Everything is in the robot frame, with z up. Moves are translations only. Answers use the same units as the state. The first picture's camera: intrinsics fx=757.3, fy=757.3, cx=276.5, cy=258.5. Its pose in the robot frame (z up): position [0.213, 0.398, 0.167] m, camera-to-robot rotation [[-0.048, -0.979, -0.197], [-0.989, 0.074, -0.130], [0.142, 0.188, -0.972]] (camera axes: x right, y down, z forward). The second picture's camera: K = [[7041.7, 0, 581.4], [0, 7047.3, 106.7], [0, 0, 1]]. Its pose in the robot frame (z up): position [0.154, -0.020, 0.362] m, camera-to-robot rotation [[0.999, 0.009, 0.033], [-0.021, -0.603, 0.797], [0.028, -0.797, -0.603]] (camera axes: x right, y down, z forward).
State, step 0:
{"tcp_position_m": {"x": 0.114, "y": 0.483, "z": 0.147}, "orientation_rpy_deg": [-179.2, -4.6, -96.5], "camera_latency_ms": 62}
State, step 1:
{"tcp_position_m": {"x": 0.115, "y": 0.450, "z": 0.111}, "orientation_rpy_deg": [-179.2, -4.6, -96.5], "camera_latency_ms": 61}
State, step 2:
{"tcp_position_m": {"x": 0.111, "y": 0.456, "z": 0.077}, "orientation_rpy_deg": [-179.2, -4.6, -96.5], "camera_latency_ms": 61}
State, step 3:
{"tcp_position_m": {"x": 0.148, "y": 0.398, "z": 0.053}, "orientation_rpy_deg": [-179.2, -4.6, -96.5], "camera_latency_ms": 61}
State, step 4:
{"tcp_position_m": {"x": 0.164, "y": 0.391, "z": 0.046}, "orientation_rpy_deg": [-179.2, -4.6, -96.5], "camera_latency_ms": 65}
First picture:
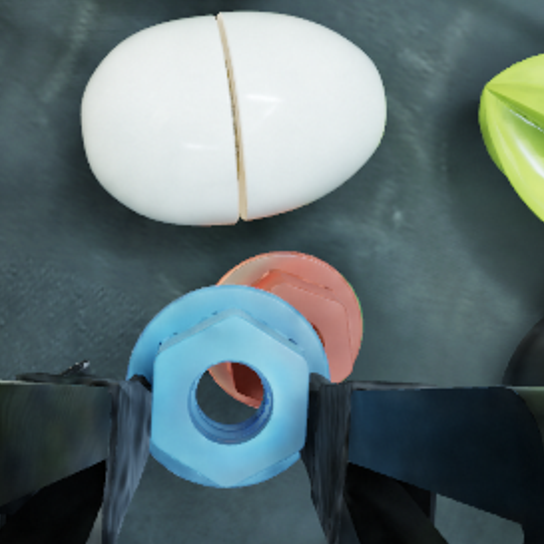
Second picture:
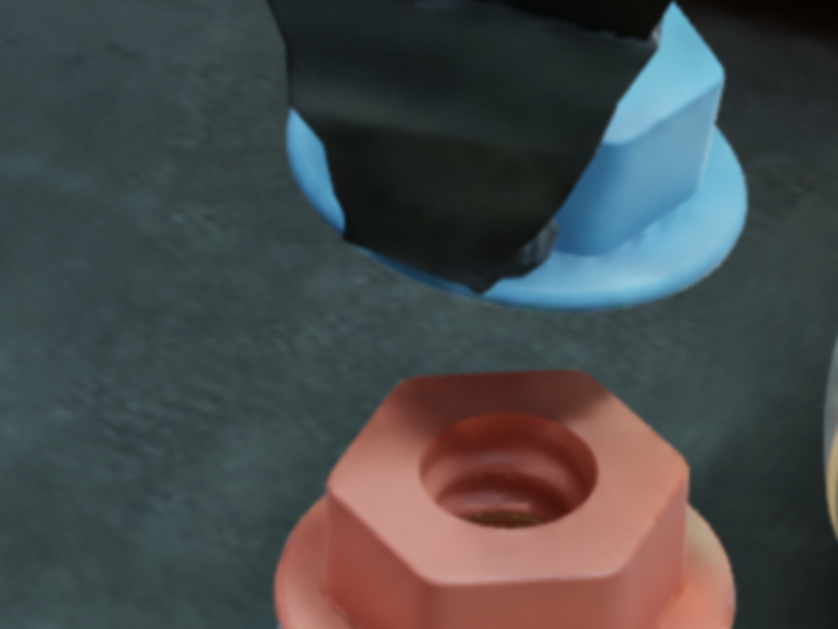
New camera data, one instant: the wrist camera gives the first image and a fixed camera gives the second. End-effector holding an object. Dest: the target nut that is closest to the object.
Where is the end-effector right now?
{"x": 0.164, "y": 0.391, "z": 0.046}
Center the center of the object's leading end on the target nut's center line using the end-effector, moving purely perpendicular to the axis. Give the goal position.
{"x": 0.164, "y": 0.378, "z": 0.046}
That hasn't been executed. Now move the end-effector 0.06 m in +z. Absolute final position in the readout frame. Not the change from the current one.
{"x": 0.164, "y": 0.391, "z": 0.106}
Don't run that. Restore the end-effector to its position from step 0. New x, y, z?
{"x": 0.114, "y": 0.483, "z": 0.147}
